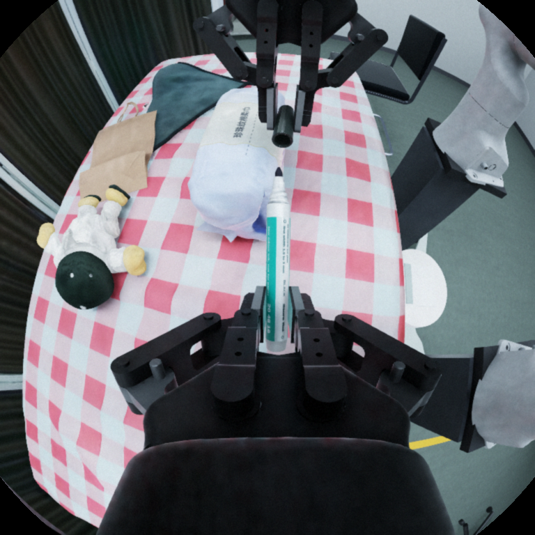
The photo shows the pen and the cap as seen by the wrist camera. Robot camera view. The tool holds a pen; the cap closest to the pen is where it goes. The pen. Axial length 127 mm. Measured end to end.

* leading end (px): [278, 167]
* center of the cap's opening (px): [282, 140]
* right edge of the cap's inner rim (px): [290, 141]
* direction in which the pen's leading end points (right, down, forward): [0.01, -0.99, -0.10]
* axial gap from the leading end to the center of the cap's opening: 30.7 mm
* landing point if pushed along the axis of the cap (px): [282, 138]
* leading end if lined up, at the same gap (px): [278, 168]

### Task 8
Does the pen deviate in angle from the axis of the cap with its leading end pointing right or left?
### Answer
left

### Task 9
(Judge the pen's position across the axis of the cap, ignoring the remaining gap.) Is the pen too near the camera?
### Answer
Yes

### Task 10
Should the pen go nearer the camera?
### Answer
No

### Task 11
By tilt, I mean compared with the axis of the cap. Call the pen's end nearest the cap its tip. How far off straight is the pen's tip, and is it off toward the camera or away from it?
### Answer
24°, toward the camera
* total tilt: 24°
